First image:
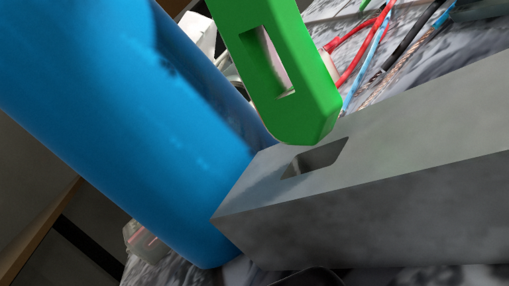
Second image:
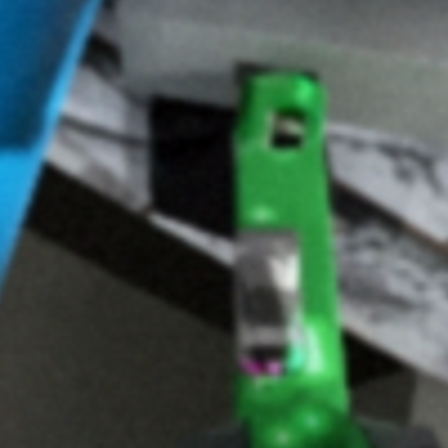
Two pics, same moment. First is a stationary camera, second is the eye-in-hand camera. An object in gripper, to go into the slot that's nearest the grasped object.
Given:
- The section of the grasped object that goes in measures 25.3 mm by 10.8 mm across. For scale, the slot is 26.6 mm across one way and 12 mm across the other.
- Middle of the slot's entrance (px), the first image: [312, 159]
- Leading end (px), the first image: [312, 140]
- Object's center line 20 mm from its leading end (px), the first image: [285, 80]
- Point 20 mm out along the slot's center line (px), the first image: [268, 113]
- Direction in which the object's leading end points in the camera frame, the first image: [0.42, 0.87, 0.24]
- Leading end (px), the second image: [280, 85]
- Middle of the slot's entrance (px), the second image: [274, 79]
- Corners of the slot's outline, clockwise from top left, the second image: [232, 59], [318, 73], [316, 98], [232, 84]
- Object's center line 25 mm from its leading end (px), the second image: [281, 135]
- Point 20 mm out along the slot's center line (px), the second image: [261, 129]
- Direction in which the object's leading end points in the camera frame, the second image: [0.03, -0.64, 0.77]
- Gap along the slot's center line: 4 mm
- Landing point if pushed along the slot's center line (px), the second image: [283, 74]
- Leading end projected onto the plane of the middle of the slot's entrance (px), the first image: [322, 150]
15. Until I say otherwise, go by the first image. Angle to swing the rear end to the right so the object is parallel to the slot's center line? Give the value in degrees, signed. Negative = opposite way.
-18
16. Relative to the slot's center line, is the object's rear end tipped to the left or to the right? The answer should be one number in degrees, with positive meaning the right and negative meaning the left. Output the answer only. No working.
+18
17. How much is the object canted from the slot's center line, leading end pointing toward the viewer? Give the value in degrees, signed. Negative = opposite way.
+1
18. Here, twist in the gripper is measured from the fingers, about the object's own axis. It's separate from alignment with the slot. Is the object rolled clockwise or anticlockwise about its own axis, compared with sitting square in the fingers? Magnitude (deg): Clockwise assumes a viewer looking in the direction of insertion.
1 deg clockwise
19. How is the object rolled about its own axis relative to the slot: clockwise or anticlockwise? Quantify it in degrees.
2 deg anticlockwise
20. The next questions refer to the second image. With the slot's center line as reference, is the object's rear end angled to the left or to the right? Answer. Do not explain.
Right
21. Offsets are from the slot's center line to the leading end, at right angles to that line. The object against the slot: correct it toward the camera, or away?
away
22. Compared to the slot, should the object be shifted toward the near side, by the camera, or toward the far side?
Toward the far side, 3 mm.
